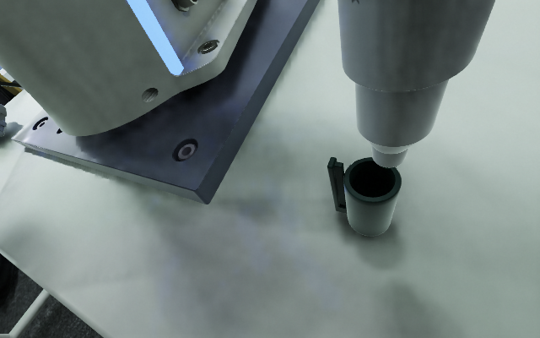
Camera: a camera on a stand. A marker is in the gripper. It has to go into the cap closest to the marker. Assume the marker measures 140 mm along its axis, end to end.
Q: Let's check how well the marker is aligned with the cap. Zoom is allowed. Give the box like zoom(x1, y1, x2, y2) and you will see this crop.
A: zoom(260, 60, 510, 310)
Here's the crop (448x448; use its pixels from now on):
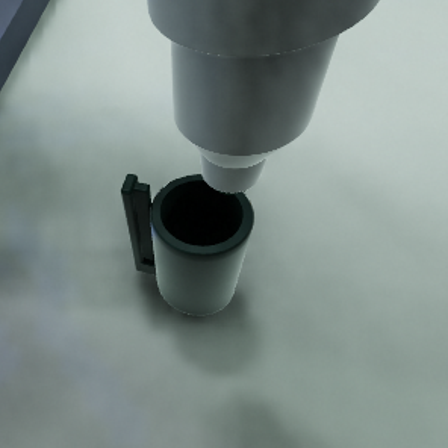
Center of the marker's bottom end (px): [227, 189]
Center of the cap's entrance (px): [200, 212]
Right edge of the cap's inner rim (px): [243, 216]
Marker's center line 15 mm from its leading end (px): [238, 113]
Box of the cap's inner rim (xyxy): [159, 180, 243, 246]
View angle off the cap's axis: 31.0 degrees
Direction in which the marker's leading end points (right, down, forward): [0.30, 0.56, 0.77]
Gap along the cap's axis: 17.5 mm
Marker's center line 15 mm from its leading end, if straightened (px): [238, 114]
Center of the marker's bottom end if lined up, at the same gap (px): [203, 152]
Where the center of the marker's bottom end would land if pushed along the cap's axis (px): [220, 245]
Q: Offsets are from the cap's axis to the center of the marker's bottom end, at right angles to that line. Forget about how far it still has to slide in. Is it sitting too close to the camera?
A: Yes
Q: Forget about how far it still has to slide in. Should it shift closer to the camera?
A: No
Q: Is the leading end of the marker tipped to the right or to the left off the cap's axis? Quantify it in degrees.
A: 0.0 degrees
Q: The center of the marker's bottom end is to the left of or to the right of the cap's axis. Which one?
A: Right
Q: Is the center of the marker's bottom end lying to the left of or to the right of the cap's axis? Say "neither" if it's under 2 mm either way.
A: Right
